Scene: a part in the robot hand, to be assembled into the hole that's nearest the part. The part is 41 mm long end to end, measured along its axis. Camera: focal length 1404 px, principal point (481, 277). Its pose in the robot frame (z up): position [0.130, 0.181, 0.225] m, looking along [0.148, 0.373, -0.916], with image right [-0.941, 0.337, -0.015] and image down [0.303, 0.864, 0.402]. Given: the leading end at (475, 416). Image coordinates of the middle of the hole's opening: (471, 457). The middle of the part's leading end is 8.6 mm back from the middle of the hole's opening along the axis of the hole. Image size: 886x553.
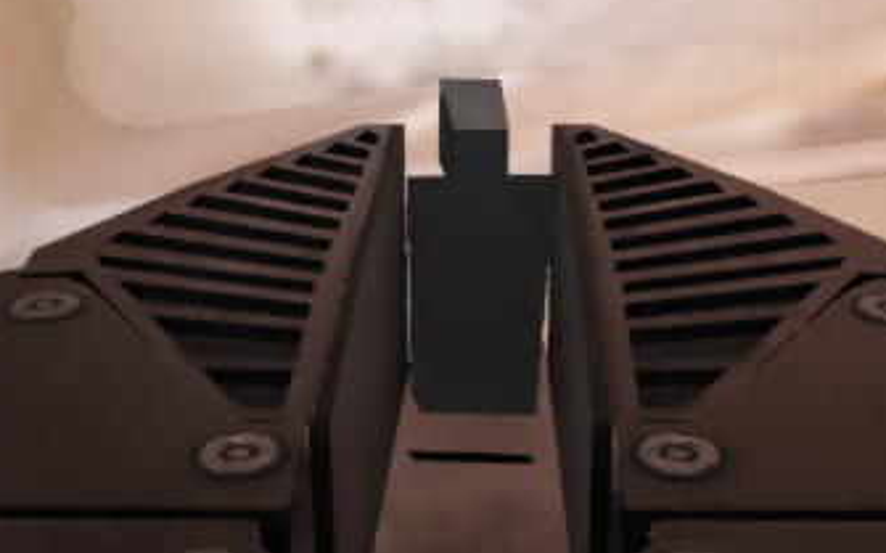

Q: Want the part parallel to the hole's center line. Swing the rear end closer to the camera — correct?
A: no
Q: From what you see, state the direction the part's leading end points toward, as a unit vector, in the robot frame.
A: [0.34, 0.91, -0.23]
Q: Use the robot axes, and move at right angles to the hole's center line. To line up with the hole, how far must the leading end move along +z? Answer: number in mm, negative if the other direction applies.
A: -6
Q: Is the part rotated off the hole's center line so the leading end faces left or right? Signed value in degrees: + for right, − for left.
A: -1
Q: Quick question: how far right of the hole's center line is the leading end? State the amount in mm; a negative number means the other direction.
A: 0
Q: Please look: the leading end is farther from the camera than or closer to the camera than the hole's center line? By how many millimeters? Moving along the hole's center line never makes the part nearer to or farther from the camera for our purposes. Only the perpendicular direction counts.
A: closer, 6 mm
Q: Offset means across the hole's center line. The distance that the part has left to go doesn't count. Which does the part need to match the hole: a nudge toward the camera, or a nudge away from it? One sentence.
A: It needs a nudge away from the camera.
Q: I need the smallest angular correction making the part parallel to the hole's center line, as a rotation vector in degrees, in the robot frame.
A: [13, -4, 1]
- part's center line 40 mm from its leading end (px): (478, 98)
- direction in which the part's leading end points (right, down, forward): [-0.01, 0.80, 0.60]
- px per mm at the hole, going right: 8.6
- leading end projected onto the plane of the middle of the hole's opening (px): (475, 483)
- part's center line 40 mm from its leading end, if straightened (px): (473, 61)
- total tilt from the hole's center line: 13 degrees
